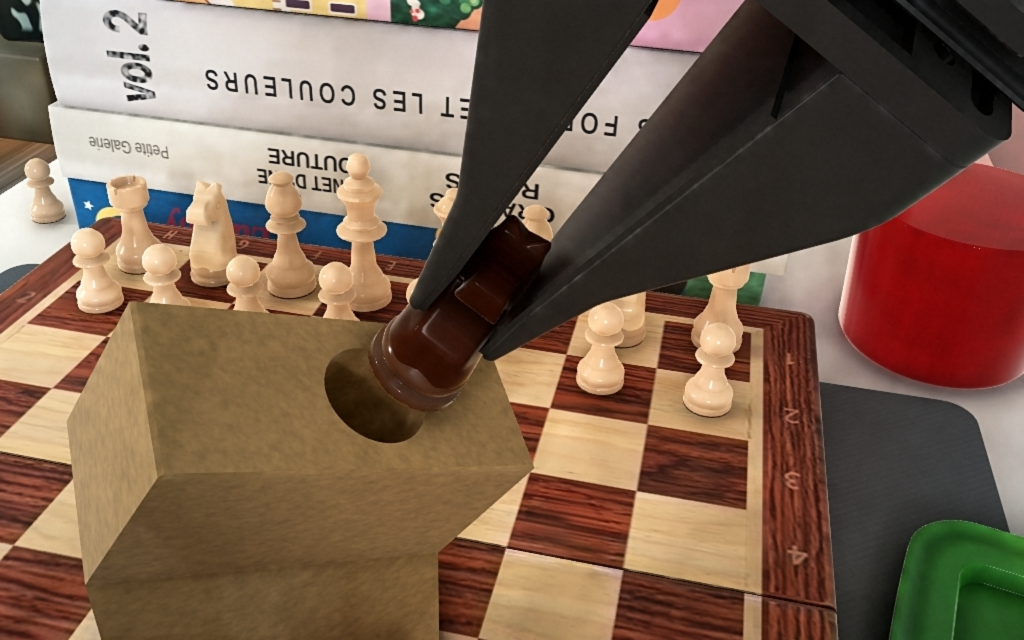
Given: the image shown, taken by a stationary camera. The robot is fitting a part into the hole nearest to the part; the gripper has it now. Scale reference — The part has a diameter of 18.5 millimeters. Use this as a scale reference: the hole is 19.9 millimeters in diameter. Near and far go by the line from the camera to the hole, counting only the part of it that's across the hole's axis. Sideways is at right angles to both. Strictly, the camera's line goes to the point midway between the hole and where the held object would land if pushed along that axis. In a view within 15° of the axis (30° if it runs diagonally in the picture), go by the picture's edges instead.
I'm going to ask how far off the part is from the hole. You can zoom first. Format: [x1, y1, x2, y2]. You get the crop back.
[230, 200, 530, 500]
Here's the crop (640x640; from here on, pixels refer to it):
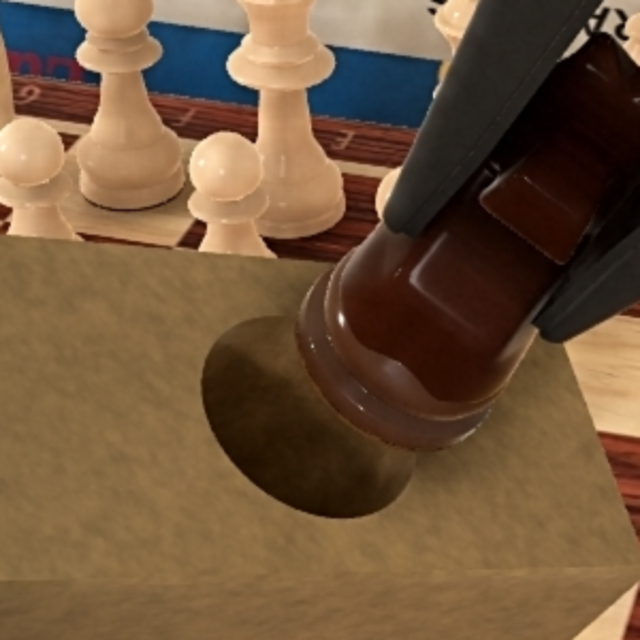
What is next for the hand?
Shift the part 2.1 mm left and 8.4 mm towards the camera. Then slide it straight in.
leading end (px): (390, 361)
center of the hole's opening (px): (311, 414)
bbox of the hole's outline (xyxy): [201, 315, 415, 518]
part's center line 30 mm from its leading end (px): (580, 146)
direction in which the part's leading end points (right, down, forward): [-0.55, 0.58, 0.60]
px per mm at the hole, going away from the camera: 8.7
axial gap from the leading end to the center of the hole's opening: 2.5 mm
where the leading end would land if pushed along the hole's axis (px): (376, 377)
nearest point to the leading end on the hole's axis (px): (325, 398)
